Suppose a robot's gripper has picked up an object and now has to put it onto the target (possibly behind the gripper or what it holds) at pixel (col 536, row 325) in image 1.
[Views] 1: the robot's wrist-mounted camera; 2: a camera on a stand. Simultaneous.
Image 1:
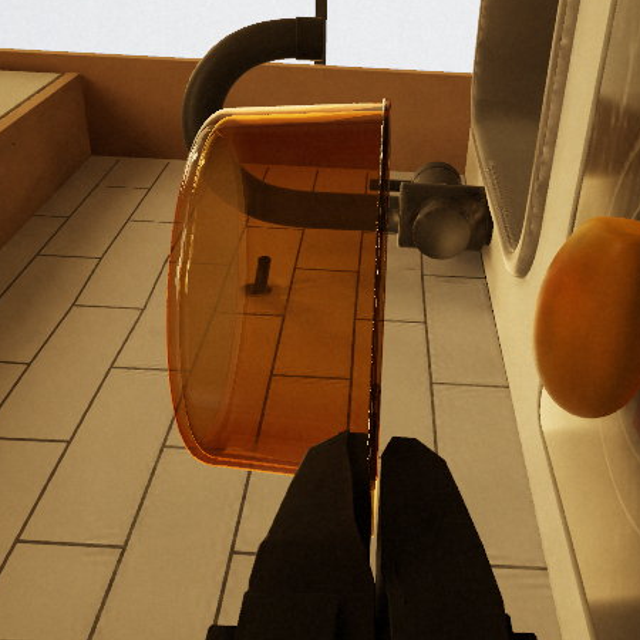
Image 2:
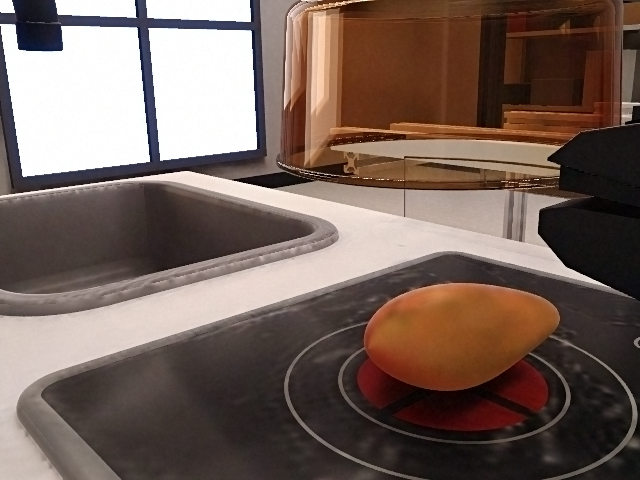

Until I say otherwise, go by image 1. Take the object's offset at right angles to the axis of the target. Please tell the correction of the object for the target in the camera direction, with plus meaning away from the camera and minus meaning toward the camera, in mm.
-5.0 mm
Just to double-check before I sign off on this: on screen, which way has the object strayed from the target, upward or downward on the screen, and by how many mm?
Upward, 5.5 mm
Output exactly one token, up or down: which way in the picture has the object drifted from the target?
up
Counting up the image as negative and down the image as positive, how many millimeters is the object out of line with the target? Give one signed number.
-5.5 mm
